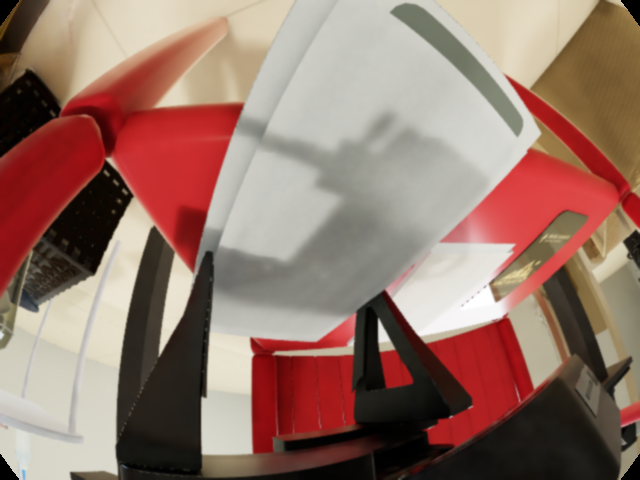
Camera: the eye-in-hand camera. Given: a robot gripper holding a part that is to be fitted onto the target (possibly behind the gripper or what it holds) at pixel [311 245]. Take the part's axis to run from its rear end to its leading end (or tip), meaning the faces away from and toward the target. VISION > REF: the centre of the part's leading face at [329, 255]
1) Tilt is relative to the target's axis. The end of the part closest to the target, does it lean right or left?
It leans left.
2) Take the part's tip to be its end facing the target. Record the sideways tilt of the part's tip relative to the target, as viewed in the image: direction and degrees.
Left, 2°
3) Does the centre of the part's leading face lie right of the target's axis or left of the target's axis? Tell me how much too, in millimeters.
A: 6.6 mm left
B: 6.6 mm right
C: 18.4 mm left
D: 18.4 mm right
B
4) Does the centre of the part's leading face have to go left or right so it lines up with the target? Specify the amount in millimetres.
Left, 6.6 mm
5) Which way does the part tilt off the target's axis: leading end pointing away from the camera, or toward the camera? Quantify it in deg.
Away, 3°
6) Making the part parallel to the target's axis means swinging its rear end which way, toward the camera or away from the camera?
Away
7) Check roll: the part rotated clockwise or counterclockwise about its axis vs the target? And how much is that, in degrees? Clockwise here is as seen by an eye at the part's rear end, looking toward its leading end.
Clockwise, 1°
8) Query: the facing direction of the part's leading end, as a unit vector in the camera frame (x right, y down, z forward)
[-0.15, -0.75, 0.65]
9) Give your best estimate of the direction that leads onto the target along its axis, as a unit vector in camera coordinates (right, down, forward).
[-0.13, -0.78, 0.61]
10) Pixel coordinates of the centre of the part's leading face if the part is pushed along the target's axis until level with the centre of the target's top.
[327, 245]
